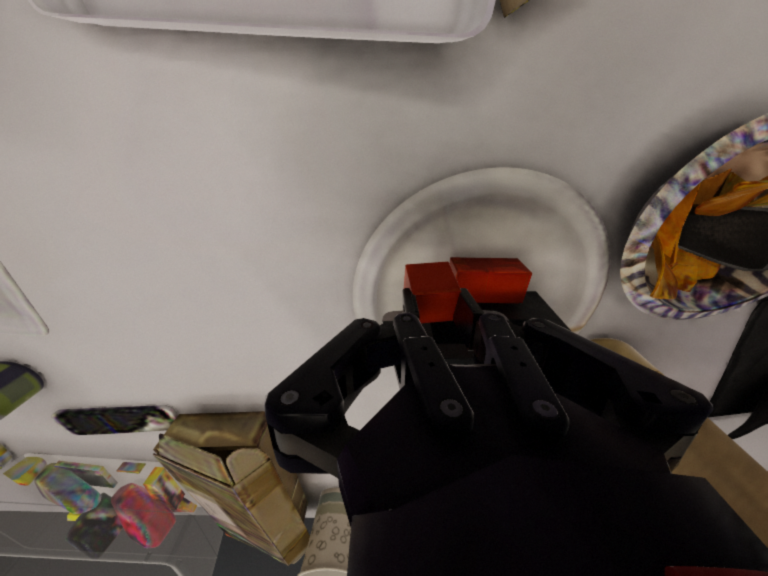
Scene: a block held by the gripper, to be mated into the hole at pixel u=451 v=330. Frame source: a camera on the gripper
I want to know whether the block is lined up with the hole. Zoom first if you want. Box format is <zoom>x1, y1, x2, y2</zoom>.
<zoom>360, 230, 550, 420</zoom>
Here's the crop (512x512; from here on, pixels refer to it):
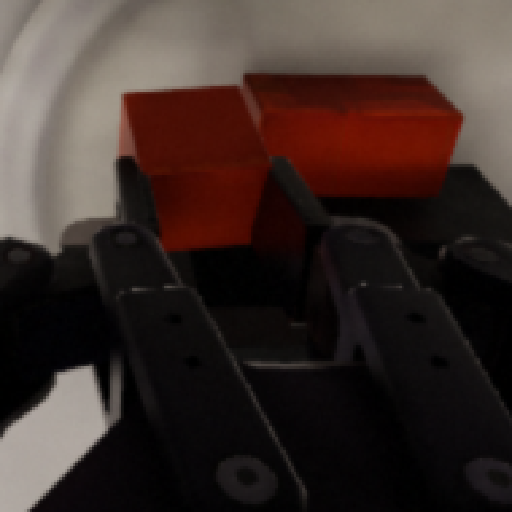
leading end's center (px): (179, 207)
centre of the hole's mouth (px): (247, 270)
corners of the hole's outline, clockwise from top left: (186, 238), (289, 239), (316, 307), (200, 305)
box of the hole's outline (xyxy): [186, 238, 316, 307]
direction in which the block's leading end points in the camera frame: [0.00, 0.69, 0.72]
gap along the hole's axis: 23.2 mm
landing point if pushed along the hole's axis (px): (172, 277)

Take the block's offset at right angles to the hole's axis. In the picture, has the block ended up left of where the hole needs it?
Yes

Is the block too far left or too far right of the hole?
left

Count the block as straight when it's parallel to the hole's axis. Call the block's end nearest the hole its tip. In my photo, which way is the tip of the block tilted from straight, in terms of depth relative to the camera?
Away from the camera

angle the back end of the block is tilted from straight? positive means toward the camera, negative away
+15.0°

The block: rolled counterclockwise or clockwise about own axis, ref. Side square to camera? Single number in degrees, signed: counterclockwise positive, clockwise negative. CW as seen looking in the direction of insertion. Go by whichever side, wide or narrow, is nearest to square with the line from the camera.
+20.7

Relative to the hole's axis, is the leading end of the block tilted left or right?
left

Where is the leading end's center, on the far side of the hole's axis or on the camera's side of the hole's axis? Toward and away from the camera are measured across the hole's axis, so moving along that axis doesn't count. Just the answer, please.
camera's side

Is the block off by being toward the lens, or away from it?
Toward the lens, 7.9 mm.

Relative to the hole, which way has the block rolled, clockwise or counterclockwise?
counterclockwise
